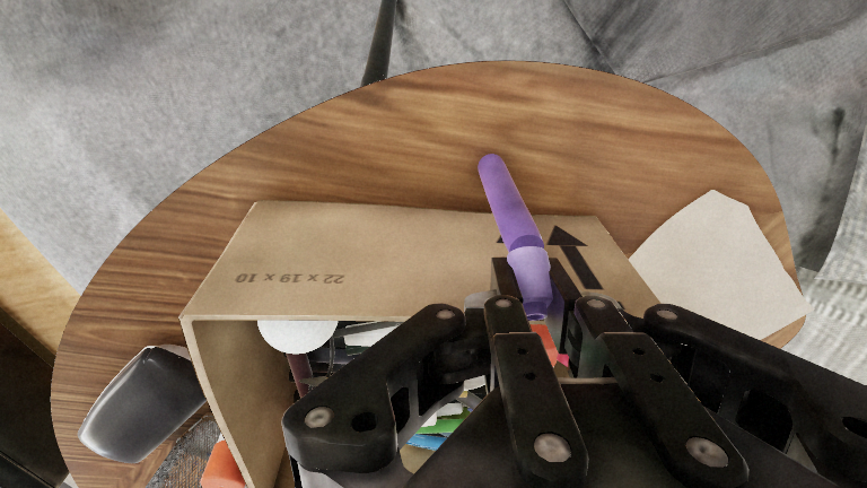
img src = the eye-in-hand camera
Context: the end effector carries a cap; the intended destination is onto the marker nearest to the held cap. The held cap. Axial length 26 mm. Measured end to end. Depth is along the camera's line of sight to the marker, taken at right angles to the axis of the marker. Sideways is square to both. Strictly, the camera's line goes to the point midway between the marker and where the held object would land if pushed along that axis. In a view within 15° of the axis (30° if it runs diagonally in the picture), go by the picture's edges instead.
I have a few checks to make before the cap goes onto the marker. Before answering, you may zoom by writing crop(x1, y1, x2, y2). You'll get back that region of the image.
crop(440, 140, 650, 350)
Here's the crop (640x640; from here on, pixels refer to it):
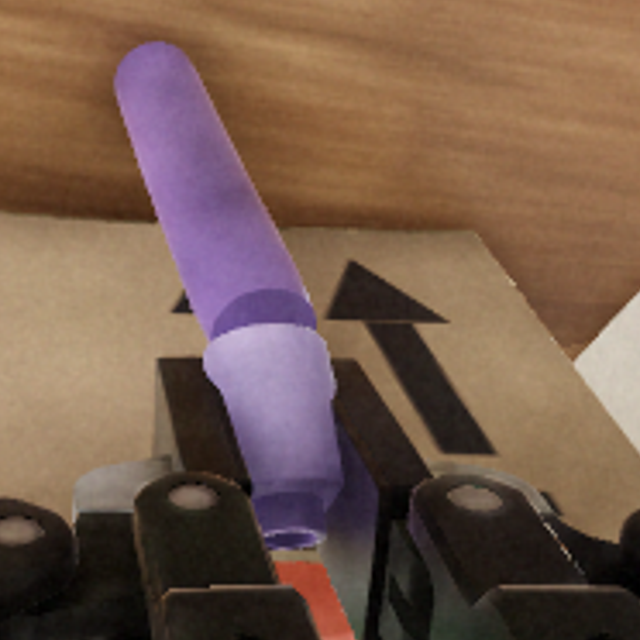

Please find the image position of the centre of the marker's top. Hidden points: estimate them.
(263, 332)

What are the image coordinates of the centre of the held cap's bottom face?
(263, 348)

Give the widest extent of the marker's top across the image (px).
109

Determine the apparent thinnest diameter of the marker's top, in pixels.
84

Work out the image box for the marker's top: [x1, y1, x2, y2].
[210, 287, 317, 375]

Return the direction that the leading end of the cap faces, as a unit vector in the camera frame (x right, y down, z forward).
[0.00, -0.89, 0.46]

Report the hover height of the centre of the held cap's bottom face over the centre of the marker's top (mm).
15.3

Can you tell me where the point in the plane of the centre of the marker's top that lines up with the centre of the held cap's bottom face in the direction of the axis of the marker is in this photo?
(238, 284)

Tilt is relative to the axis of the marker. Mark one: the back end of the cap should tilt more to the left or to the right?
right

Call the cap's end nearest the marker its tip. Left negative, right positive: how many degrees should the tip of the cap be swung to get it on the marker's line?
-13.3°

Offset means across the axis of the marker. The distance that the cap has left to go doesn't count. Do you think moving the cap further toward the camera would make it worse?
Yes

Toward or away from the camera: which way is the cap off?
Toward the camera

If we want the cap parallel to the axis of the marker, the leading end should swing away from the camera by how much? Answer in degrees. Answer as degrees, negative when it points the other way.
+25.2

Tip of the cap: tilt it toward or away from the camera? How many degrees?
Away, 25.2°
